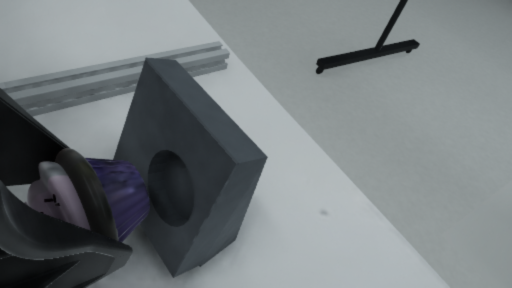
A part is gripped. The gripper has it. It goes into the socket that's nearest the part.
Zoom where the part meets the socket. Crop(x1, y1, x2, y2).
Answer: crop(30, 30, 270, 270)
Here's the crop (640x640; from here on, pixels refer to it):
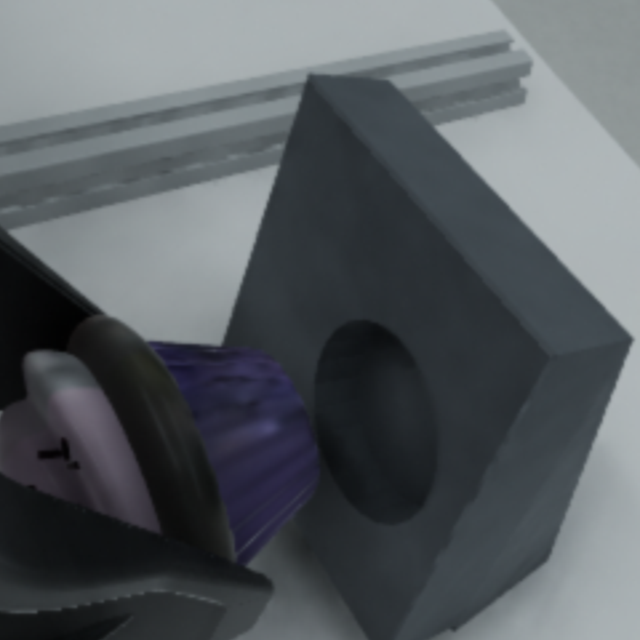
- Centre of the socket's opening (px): (371, 422)
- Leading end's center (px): (285, 421)
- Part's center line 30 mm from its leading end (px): (115, 487)
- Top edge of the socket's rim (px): (349, 321)
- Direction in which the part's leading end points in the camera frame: [0.73, -0.29, 0.61]
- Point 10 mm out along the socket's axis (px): (327, 433)
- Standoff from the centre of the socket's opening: 0.016 m
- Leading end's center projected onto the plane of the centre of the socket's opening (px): (359, 404)
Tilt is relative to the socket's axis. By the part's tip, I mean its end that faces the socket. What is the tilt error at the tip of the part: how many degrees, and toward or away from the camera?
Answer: 11° toward the camera
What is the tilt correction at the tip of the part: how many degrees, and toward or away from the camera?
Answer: 11° away from the camera
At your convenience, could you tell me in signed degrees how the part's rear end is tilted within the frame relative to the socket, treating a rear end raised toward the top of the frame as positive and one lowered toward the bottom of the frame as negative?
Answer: -9°
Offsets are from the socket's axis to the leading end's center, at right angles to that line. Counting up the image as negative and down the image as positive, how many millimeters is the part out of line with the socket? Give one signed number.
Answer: -4 mm
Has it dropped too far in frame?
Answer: No
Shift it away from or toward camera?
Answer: Toward
